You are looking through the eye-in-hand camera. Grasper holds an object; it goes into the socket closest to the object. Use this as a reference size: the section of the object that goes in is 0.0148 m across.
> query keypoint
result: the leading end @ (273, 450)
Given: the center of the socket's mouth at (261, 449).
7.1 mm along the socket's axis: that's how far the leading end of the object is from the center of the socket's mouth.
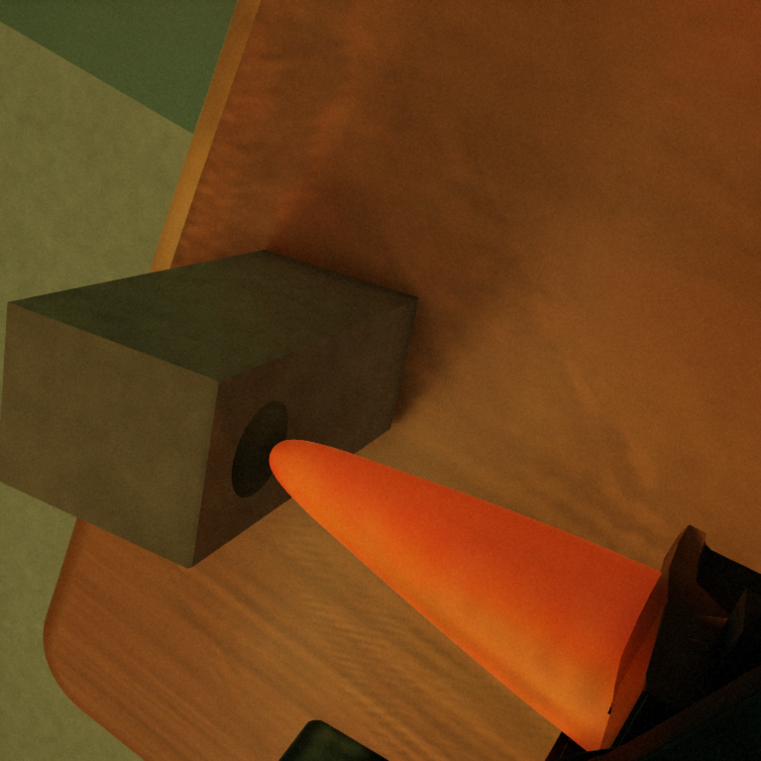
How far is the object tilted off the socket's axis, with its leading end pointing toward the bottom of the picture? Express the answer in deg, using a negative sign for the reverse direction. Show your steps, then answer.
Leading end at (273, 450)
50 mm back along its center line: (539, 608)
If it were straight, that would be at (558, 563)
The difference has a component of 49.2 px toward the bottom of the picture
At about 6.79 px/mm, that's 49.2 / 6.79 = 7.2 mm
Its tail end leans asin(7.2 / 50) = 8° that way, so its leading end points toward the top of the picture
Answer: -8

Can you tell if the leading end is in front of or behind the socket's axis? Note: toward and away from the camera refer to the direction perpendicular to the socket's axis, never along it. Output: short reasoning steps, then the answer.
Leading end at (273, 450), socket at (261, 449)
Gap along the axis ≈ 7.1 mm
Pushed straight in, it lands at (237, 436)
Its miss has a component of 27.0 px toward the viewer
Scale that way ≈ 2.5 px/mm
Offset = 27.0 / 2.5 = 10.8 mm
Answer: in front
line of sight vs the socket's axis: 65°
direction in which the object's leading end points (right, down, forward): [-0.83, -0.45, 0.33]
